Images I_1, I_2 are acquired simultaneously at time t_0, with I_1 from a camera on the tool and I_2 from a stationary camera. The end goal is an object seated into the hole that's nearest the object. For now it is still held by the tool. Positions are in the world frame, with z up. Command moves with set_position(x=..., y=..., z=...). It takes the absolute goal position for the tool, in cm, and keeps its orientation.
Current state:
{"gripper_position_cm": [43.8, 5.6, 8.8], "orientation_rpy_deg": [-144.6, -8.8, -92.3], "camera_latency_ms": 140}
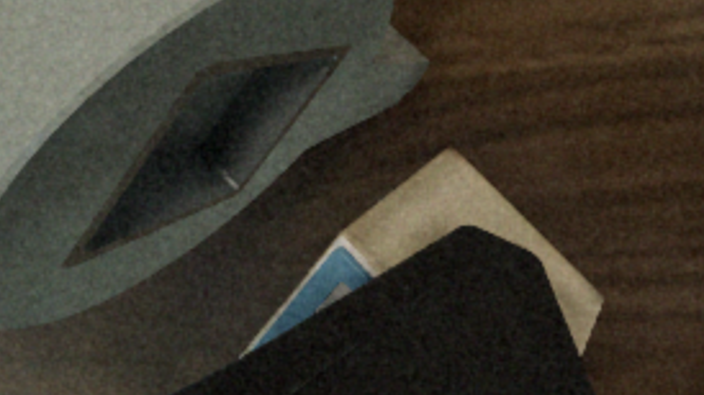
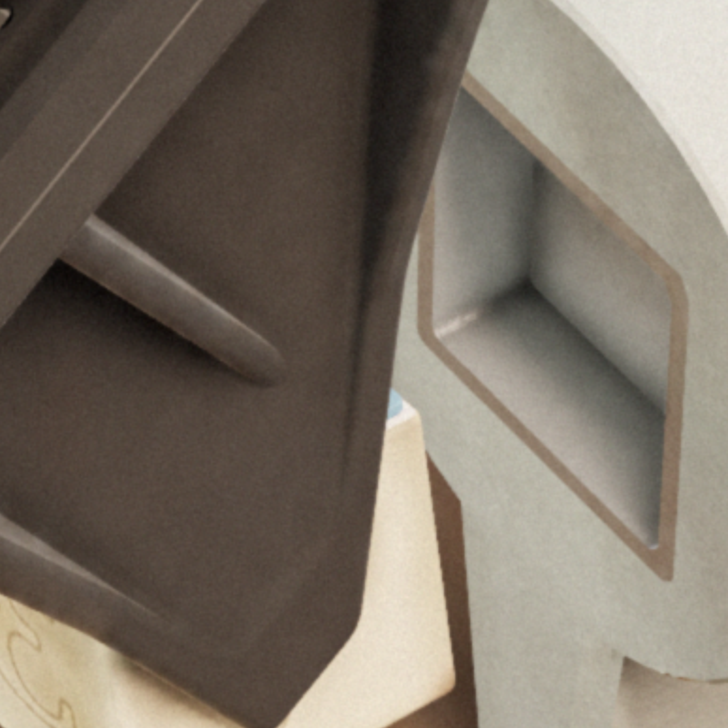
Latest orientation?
[-144.6, -8.8, -92.3]
